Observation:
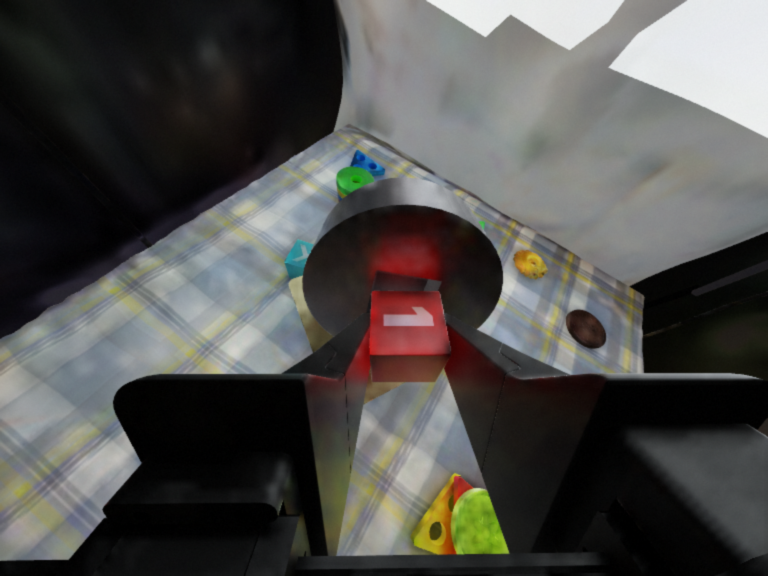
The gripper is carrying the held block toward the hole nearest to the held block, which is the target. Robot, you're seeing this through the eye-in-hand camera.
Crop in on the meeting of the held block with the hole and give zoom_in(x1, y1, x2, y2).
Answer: zoom_in(310, 260, 480, 430)
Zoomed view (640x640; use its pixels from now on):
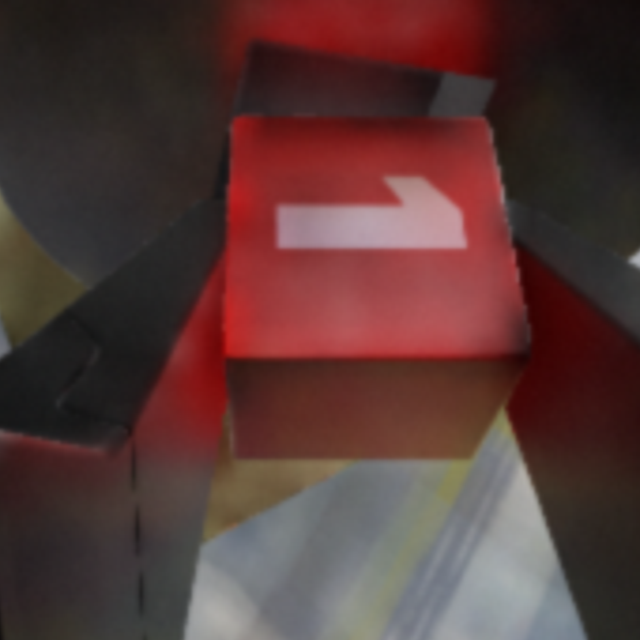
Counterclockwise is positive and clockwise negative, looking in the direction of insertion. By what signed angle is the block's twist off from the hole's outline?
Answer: +11°
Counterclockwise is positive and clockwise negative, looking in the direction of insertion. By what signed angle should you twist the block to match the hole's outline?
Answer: -11°
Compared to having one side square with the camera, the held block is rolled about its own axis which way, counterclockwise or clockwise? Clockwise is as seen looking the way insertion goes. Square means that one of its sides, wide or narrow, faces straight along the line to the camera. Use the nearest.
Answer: clockwise
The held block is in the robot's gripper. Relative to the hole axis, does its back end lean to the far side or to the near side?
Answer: far side
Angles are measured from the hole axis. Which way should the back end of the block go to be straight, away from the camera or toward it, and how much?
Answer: Toward the camera, 11 degrees.
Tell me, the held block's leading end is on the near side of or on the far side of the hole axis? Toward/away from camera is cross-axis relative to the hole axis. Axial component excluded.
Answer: far side
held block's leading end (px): (350,187)
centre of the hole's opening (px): (342,153)
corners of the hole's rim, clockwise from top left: (248,37), (497,80), (419,248), (207,216)
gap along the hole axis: 3.5 mm
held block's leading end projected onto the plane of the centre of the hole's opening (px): (349,167)
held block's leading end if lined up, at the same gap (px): (343,172)
